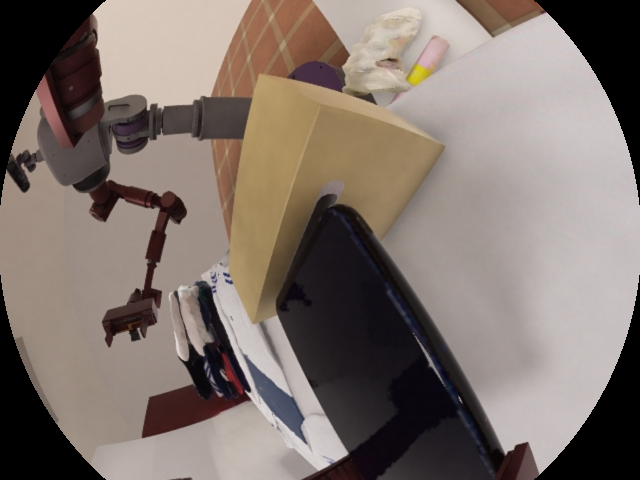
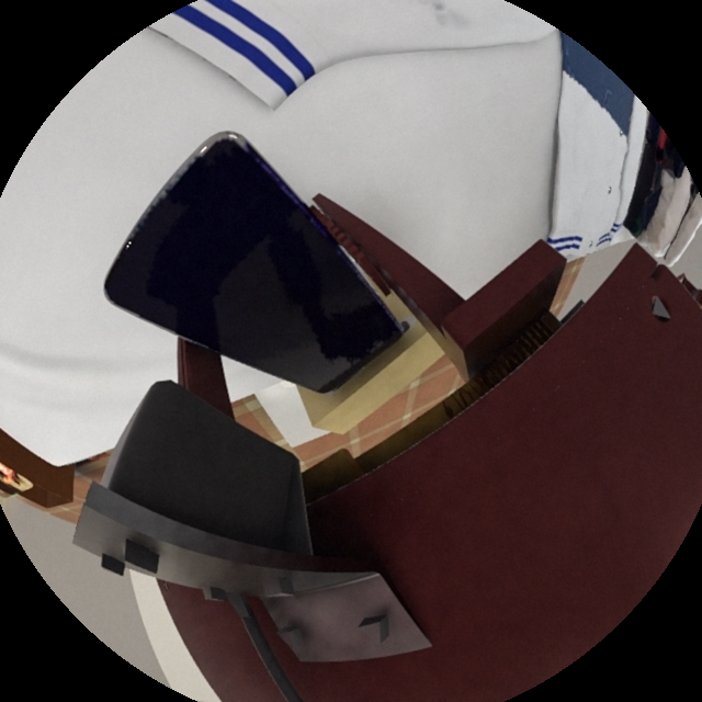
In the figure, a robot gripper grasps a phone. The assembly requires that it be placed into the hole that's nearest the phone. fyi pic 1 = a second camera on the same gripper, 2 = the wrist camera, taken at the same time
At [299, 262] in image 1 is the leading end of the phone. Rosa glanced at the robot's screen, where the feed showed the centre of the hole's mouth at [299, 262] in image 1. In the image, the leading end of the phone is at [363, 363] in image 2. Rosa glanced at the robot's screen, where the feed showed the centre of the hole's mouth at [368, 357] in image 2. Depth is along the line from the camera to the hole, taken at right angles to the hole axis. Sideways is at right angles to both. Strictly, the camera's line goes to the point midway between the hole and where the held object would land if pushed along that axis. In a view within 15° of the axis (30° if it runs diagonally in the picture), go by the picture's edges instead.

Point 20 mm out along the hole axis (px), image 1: [323, 299]
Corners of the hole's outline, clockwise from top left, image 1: [320, 194], [340, 192], [288, 299], [275, 304]
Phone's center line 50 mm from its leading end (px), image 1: [357, 375]
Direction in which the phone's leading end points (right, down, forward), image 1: [-0.44, -0.76, 0.49]
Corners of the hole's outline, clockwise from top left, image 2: [328, 384], [405, 319], [411, 326], [332, 393]
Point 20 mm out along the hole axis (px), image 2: [353, 346]
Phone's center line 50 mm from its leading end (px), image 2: [325, 337]
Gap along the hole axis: 3 mm
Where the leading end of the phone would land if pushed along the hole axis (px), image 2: [365, 364]
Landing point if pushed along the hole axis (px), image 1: [295, 257]
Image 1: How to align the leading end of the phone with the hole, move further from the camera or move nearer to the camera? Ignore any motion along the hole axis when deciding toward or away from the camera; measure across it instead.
Further
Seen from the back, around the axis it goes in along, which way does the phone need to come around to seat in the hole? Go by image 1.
Counterclockwise
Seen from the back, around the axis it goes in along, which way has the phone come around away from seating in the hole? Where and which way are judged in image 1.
Clockwise
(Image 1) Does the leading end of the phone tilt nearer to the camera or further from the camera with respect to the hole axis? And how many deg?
Further, 1°
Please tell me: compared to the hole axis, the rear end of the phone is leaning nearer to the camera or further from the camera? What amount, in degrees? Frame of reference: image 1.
Nearer, 1°
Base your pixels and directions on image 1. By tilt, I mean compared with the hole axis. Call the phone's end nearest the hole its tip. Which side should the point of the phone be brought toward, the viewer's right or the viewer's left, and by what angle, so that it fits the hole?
The viewer's left, 6°
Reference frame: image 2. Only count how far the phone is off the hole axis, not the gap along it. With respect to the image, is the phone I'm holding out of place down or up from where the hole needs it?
down
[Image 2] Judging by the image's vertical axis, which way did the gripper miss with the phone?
Down
